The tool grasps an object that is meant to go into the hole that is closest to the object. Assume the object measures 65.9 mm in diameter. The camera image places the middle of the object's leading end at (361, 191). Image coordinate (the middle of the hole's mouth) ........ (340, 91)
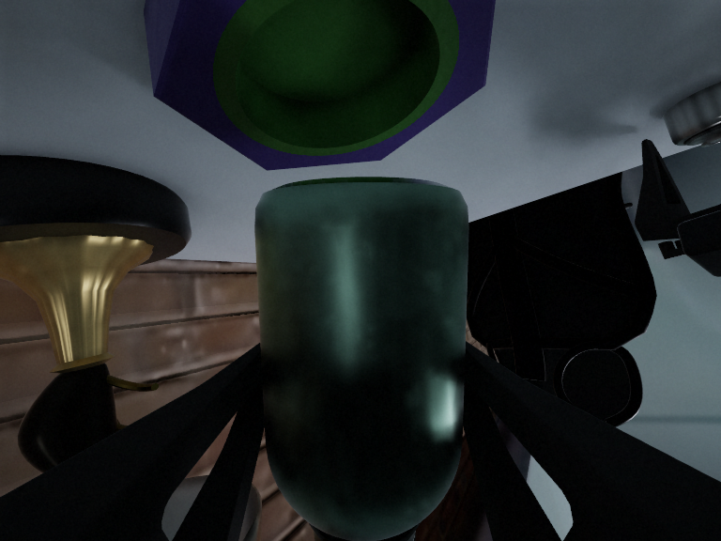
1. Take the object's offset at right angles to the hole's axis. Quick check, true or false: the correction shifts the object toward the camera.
False
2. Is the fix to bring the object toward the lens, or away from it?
Away from the lens, 3 mm.
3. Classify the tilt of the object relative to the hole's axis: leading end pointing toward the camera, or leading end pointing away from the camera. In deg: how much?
toward, 14.9°
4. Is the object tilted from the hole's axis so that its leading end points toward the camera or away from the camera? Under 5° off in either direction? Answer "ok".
toward
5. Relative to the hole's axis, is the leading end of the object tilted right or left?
right
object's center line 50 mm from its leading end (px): (362, 342)
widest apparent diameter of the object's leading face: 191 px
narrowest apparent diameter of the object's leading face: 26 px
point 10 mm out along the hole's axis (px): (346, 117)
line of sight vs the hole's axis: 51.6°
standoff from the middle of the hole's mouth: 38 mm
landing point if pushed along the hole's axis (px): (337, 85)
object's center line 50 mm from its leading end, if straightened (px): (395, 348)
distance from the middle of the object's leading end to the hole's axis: 3 mm
